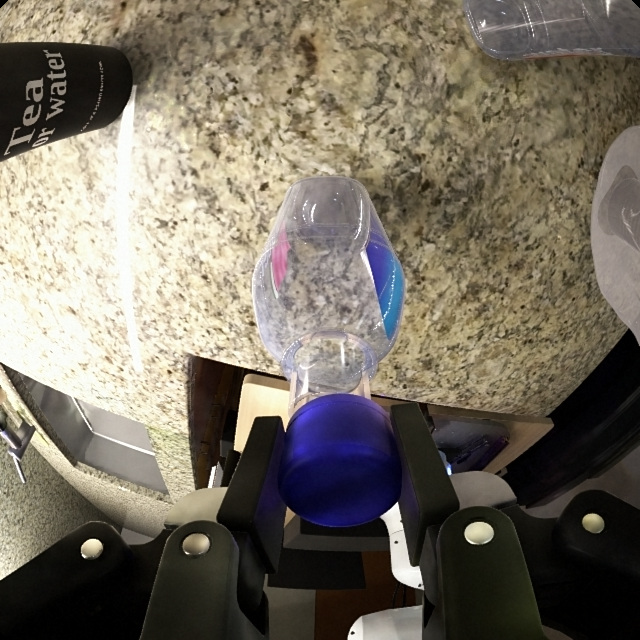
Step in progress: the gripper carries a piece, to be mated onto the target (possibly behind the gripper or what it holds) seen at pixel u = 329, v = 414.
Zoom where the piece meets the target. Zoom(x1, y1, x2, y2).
zoom(210, 330, 420, 540)
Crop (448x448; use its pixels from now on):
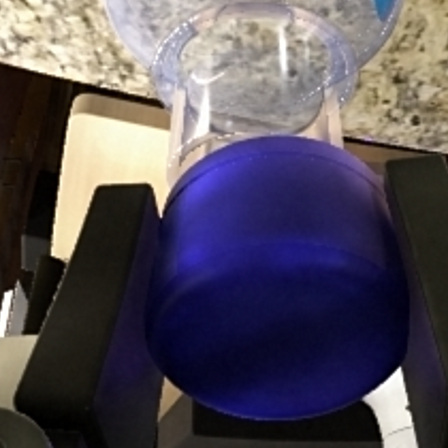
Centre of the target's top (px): (255, 180)
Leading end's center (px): (277, 233)
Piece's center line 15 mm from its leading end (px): (280, 312)
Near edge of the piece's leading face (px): (277, 133)
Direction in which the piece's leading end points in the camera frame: [0.03, -0.28, 0.96]
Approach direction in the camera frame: [0.02, -0.63, 0.78]
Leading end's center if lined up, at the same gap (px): (255, 232)
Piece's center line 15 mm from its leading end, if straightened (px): (279, 337)
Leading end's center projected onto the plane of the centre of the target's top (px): (276, 180)
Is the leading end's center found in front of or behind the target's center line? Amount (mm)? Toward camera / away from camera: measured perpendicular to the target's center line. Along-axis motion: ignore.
0.3 mm behind
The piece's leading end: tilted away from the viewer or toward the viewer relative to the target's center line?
Away
